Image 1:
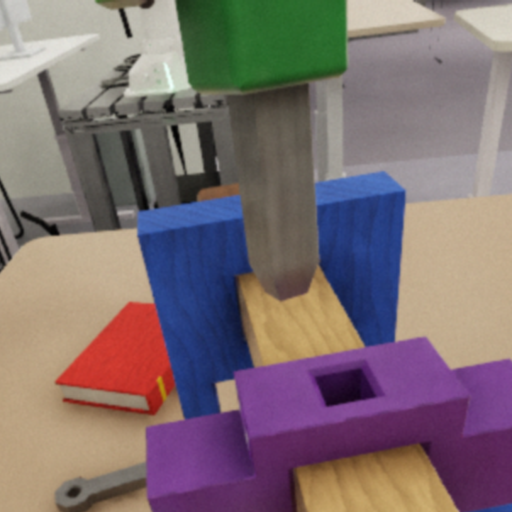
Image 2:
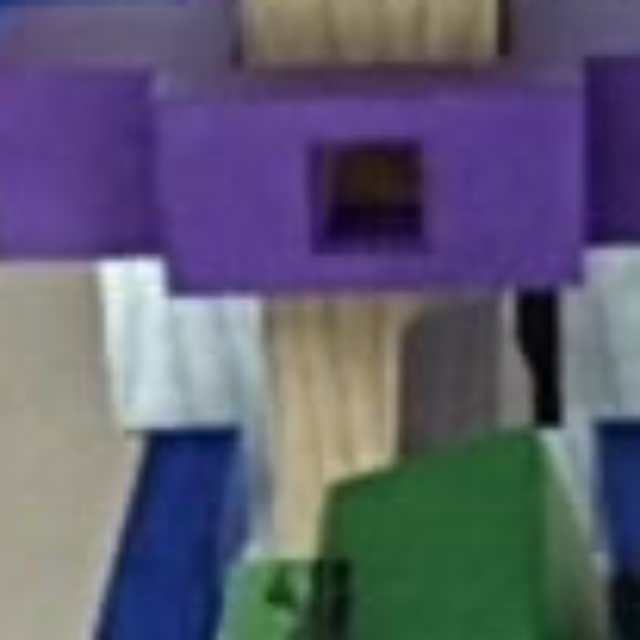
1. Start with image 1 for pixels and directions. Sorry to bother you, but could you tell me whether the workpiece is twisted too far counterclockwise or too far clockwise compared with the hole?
Counterclockwise
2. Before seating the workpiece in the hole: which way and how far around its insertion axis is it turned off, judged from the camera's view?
counterclockwise 19°
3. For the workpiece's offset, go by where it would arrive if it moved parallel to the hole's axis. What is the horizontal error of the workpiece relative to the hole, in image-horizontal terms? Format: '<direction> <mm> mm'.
left 8.8 mm
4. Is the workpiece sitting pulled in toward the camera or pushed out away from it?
Pushed out away from the camera, 2.7 mm.
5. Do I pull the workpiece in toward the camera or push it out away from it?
Pull it in toward the camera, 2.7 mm.
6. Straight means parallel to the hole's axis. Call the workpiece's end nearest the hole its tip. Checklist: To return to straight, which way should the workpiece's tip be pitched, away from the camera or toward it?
The tip should be pitched 7° away from the camera.
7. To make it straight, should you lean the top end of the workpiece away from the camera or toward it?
toward
